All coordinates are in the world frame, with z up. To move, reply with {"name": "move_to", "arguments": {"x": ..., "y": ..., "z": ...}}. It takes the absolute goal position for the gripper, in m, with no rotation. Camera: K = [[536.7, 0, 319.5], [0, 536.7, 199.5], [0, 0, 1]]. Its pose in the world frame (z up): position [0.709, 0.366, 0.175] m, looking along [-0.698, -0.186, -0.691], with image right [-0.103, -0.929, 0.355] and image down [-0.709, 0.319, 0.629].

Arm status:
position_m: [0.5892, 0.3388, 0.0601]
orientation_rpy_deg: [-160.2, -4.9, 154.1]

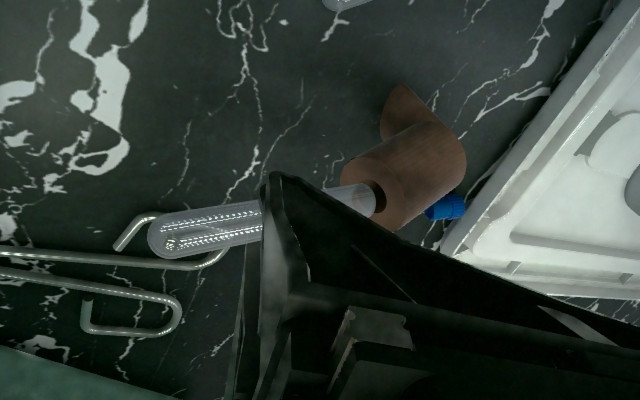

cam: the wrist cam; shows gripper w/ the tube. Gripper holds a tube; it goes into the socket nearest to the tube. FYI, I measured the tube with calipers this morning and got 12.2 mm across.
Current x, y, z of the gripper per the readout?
[0.5892, 0.3388, 0.0601]

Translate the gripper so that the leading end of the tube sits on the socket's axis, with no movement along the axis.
{"name": "move_to", "arguments": {"x": 0.5892, "y": 0.3386, "z": 0.0605}}
